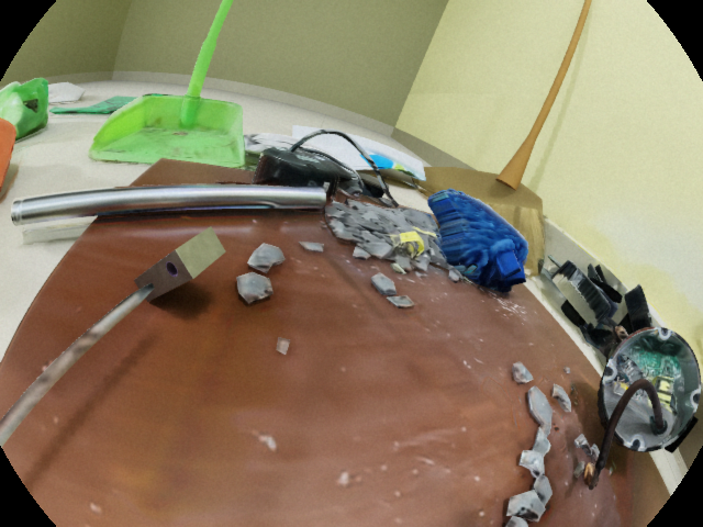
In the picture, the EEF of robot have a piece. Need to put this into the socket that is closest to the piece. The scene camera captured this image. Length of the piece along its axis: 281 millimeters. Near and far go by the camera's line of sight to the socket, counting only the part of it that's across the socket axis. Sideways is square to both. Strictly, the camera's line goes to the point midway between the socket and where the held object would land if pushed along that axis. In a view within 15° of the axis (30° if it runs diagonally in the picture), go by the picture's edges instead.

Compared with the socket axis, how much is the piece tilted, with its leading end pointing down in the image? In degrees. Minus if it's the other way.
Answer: -1
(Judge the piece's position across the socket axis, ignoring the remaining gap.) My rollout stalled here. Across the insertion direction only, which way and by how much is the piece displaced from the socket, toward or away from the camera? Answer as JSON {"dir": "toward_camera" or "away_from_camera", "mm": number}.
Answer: {"dir": "toward_camera", "mm": 4.3}
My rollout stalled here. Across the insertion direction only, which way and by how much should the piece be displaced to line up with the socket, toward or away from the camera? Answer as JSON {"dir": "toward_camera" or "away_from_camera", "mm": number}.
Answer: {"dir": "away_from_camera", "mm": 4.3}
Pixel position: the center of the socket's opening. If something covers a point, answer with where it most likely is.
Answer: (171, 269)
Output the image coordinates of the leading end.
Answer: (152, 285)
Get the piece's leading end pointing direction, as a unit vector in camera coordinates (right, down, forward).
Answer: [0.22, -0.49, 0.84]
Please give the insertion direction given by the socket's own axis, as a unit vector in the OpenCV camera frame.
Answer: [0.19, -0.47, 0.86]
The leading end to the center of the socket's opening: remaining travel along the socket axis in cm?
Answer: 1.75 cm
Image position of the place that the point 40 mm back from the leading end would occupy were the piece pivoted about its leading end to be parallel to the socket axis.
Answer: (90, 340)
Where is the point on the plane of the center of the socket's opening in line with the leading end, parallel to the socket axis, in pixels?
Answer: (175, 266)
